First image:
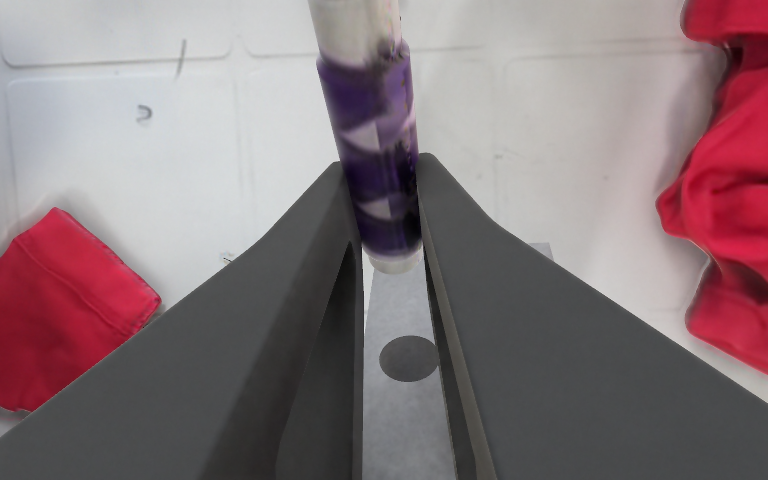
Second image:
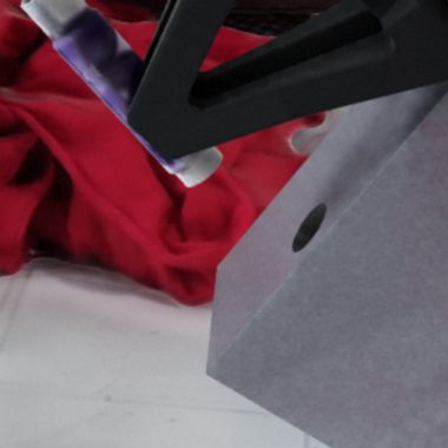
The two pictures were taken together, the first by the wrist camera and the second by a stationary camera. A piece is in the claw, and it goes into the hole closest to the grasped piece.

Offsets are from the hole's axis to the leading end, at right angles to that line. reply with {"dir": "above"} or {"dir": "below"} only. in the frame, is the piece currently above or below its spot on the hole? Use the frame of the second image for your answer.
{"dir": "below"}
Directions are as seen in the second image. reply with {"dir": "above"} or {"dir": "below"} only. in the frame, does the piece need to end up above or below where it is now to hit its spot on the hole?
{"dir": "above"}
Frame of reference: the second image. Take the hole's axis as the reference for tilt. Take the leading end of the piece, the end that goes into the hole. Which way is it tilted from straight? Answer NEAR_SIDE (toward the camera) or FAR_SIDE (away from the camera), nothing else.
FAR_SIDE
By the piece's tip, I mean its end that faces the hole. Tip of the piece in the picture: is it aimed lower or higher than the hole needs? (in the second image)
lower
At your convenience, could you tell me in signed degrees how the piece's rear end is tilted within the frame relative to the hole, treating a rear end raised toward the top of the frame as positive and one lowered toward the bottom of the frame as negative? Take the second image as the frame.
+14°
